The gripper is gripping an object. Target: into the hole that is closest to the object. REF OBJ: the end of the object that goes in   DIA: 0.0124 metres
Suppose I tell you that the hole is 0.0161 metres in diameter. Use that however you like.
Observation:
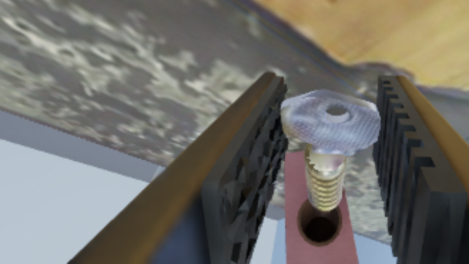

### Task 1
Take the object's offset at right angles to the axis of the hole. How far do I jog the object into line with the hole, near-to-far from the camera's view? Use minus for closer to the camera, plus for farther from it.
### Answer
-1.4 mm
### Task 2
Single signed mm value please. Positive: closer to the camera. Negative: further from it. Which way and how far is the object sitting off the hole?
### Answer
-1.4
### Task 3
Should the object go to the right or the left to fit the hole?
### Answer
It should go to the left.
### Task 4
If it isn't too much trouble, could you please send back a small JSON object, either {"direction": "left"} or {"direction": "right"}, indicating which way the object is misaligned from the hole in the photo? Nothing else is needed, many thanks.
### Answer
{"direction": "right"}
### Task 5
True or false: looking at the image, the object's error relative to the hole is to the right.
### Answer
True
